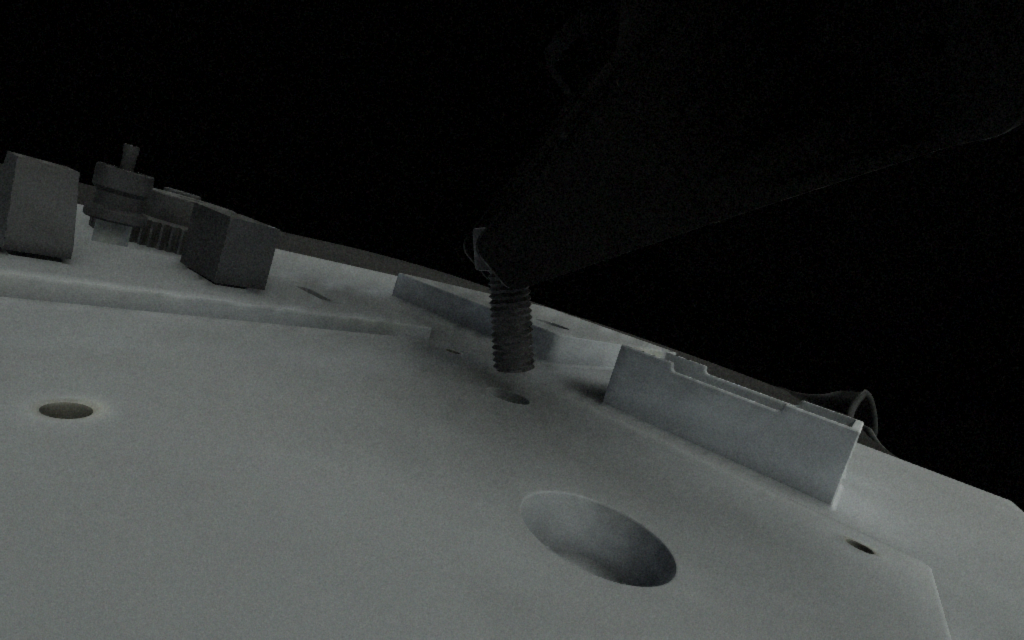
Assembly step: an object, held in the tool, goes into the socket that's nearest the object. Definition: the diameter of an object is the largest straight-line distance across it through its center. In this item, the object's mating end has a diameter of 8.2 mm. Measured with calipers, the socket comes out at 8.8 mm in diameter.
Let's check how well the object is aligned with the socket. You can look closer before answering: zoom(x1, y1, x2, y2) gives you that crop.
zoom(420, 260, 610, 450)
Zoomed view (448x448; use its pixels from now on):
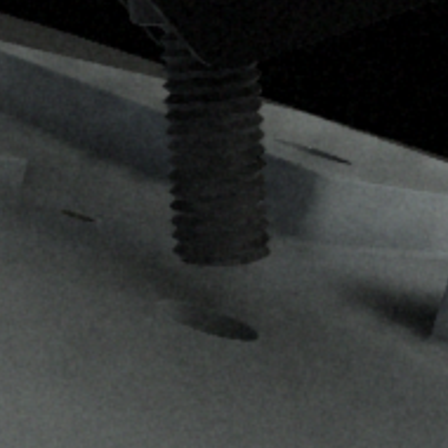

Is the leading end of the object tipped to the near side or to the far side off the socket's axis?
Far side

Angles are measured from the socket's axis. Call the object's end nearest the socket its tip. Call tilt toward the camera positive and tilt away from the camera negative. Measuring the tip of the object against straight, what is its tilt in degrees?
-6°

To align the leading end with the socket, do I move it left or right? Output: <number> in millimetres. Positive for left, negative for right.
-1

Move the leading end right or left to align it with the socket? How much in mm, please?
1 mm right
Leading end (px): (221, 254)
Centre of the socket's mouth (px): (207, 318)
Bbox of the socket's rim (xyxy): [158, 299, 257, 339]
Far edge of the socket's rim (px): (211, 307)
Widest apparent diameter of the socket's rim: 104 px
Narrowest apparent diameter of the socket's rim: 24 px
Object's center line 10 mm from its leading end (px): (215, 138)
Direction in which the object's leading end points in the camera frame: [0.05, 0.98, 0.17]
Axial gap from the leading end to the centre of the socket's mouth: 6 mm
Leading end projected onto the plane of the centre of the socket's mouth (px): (201, 316)
